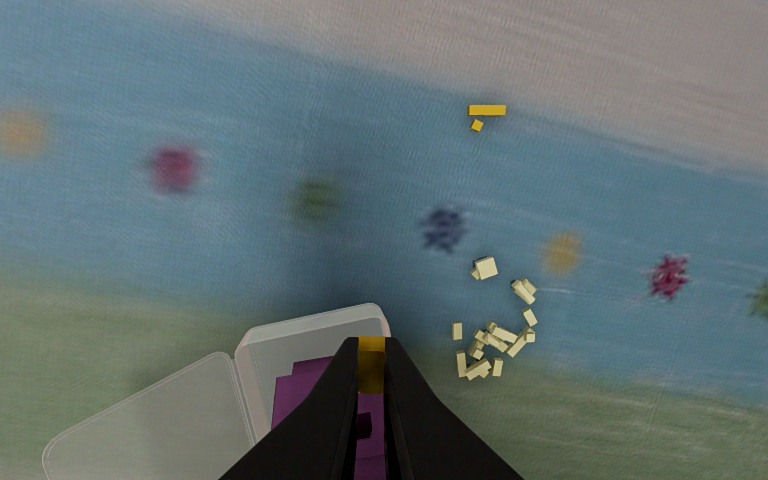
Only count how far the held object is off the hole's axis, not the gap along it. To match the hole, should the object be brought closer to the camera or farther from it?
Farther
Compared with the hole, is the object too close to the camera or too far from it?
Too close
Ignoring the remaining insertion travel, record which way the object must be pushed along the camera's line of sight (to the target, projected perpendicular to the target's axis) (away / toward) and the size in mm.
Away, 8.3 mm
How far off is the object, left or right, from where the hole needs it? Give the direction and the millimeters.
7.2 mm right
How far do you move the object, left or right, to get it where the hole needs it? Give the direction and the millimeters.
7.2 mm left
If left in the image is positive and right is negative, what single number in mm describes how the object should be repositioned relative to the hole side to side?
+7.2 mm
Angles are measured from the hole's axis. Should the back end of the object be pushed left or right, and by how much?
Left, 6°
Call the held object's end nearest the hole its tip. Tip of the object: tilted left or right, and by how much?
Left by 6°
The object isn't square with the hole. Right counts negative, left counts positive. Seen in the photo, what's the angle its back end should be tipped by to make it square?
6°
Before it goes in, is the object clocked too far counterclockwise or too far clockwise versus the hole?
clockwise
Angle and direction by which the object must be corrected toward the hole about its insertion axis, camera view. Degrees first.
8° counterclockwise
